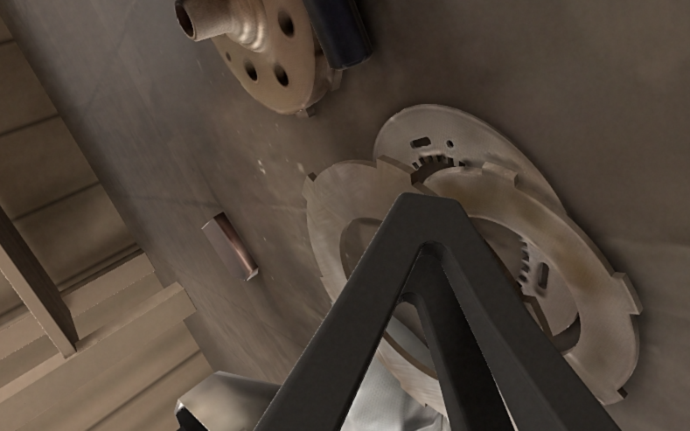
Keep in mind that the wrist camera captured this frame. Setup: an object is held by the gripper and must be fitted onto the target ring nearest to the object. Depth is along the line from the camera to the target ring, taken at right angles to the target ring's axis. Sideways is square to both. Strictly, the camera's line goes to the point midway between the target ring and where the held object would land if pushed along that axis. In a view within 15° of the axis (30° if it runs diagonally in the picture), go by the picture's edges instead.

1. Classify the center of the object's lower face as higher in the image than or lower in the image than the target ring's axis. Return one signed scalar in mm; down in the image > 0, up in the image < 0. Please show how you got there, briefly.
Leading end at [409, 298], target ring at [501, 288]
Gap along the axis ≈ 34.8 mm
Pushed straight on, it lands at [478, 237]
Its miss has a component of 53.2 px up in the image
Scale that way ≈ 2.87 px/mm
Offset = 53.2 / 2.87 = 18.5 mm
=> -18.5

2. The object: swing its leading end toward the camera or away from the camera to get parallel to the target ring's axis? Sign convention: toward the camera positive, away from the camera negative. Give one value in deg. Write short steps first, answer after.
If it were straight, the object would be seen about 66° from end-on
It's seen about 63° from end-on
Its back end leans 66 - 63 = 3° toward the camera, so its leading end points away from the camera
=> +3

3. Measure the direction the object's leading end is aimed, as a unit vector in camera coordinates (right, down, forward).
[0.66, -0.42, 0.63]

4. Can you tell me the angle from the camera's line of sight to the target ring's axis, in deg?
57°
